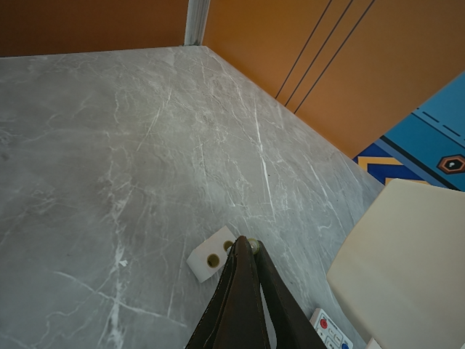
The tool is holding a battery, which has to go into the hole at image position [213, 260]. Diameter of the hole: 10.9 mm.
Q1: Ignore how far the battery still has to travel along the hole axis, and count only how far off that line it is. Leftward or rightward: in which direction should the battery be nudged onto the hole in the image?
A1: Leftward
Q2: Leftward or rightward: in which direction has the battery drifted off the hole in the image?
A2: Rightward
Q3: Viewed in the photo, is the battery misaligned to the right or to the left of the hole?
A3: Right
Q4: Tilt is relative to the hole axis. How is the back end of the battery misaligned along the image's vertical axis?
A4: Tilted down
